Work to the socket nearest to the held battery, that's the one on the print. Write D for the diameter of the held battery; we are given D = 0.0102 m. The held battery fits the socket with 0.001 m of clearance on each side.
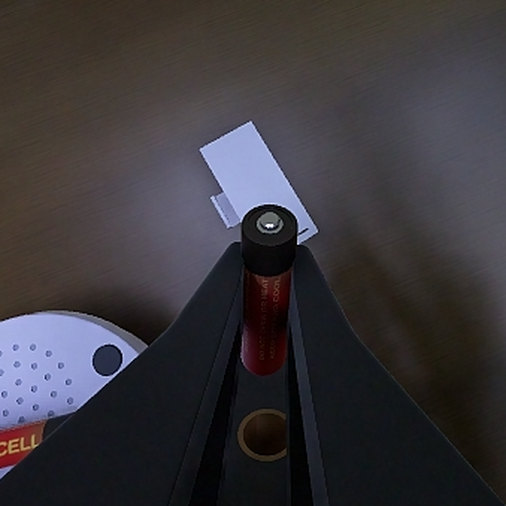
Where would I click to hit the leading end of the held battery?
[263, 355]
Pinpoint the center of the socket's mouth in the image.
[267, 433]
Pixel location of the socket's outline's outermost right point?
[291, 434]
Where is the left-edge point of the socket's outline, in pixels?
[242, 432]
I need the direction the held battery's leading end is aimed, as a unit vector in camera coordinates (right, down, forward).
[-0.08, 0.79, 0.61]
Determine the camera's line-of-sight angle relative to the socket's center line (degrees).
39°
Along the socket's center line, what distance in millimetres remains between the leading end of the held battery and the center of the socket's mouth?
28.3 mm
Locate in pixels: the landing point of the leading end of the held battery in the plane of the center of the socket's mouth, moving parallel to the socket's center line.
[257, 444]
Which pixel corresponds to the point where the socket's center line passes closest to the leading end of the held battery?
[273, 346]
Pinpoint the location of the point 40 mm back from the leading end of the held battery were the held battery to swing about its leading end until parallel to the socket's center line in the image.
[274, 200]
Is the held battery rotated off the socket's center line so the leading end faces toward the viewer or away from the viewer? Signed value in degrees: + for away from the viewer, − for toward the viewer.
15
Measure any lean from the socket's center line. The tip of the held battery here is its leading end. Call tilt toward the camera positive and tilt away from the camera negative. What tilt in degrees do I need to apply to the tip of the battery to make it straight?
+15°
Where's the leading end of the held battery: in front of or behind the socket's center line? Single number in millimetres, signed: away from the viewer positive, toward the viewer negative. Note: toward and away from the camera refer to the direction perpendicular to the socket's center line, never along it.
-3.0
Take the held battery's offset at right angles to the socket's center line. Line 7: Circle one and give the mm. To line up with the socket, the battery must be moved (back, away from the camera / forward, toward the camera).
Back, away from the camera, 3.0 mm
